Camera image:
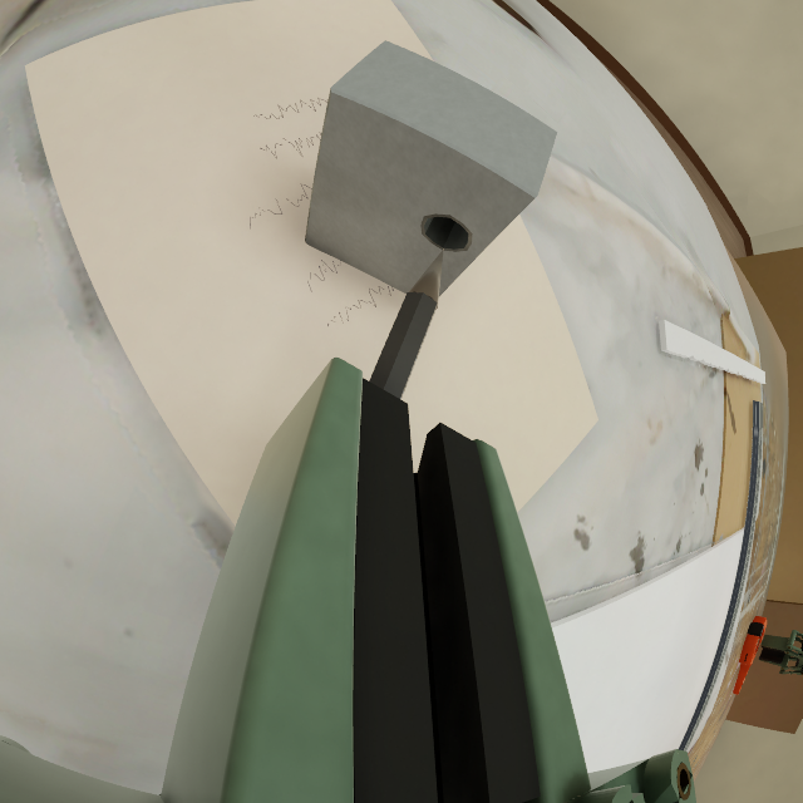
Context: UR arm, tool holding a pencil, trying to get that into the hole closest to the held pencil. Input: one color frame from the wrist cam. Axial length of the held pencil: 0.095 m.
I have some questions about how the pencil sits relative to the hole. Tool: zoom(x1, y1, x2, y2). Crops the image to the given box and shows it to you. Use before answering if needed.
zoom(320, 180, 500, 360)
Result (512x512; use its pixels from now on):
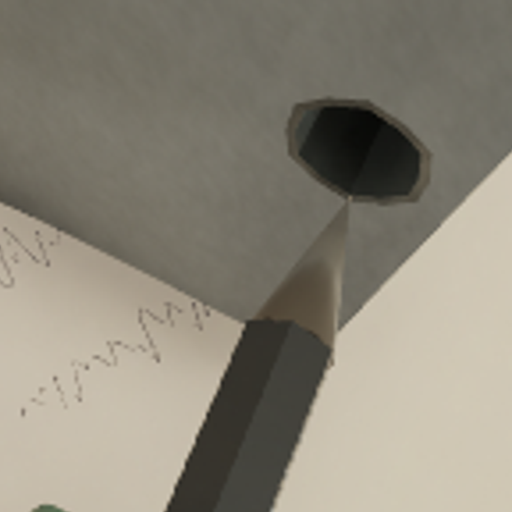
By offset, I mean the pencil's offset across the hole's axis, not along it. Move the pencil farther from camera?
No
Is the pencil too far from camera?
Yes
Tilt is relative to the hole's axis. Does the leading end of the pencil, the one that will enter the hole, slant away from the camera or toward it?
away
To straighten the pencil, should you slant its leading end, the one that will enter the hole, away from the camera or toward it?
toward
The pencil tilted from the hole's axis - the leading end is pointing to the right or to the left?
left
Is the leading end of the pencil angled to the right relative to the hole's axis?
no
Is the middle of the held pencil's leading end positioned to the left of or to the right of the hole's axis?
right
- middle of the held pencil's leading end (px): (350,197)
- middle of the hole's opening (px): (357,153)
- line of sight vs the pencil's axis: 50°
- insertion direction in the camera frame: [0.38, -0.89, 0.25]
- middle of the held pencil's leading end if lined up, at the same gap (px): (344,180)
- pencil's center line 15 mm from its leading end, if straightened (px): (278,351)
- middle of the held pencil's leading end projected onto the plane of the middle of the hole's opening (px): (363,169)
